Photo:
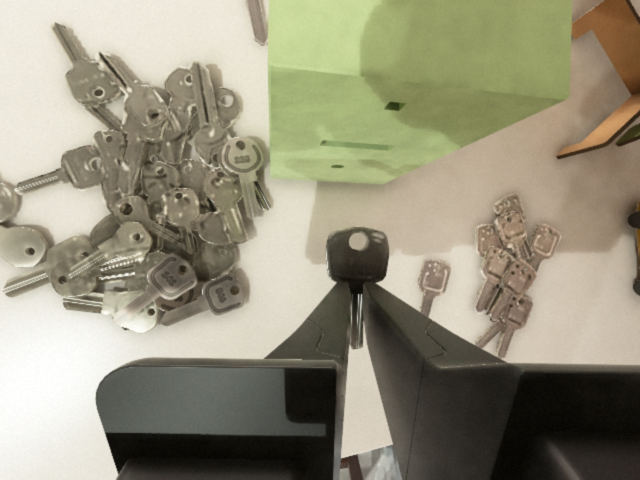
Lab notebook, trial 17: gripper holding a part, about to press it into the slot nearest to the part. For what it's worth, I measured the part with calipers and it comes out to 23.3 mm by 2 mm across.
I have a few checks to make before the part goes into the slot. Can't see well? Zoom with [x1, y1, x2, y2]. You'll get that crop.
[200, 70, 580, 450]
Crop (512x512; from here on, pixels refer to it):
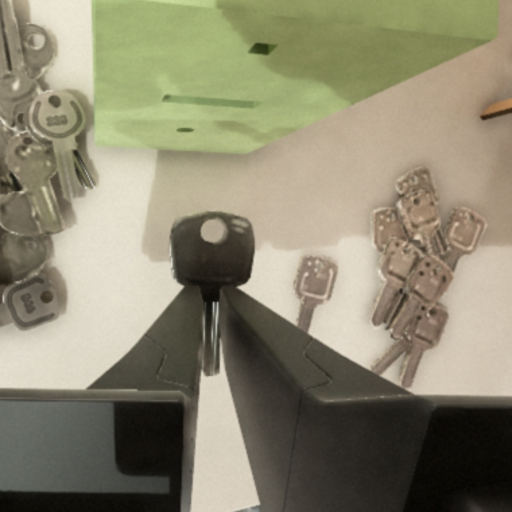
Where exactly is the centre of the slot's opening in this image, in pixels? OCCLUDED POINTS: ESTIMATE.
(212, 101)
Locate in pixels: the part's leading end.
(212, 210)
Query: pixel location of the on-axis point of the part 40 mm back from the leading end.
(209, 352)
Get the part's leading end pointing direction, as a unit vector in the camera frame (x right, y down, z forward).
[0.01, -0.99, -0.11]
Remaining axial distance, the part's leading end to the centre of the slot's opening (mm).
30.4 mm
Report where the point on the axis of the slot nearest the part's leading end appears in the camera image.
(209, 211)
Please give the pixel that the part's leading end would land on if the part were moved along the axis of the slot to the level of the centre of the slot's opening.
(215, 98)
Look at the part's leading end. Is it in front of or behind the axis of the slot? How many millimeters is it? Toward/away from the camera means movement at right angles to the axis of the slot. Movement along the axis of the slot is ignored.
In front, 3.1 mm
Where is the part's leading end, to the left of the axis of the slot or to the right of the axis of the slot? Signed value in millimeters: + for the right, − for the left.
+0.9
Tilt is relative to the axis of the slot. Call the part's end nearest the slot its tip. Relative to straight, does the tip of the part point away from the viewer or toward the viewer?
toward
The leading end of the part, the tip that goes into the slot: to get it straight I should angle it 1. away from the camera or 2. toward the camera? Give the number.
1
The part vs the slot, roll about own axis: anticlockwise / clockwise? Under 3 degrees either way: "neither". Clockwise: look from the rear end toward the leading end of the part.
Anticlockwise
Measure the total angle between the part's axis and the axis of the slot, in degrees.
6 degrees
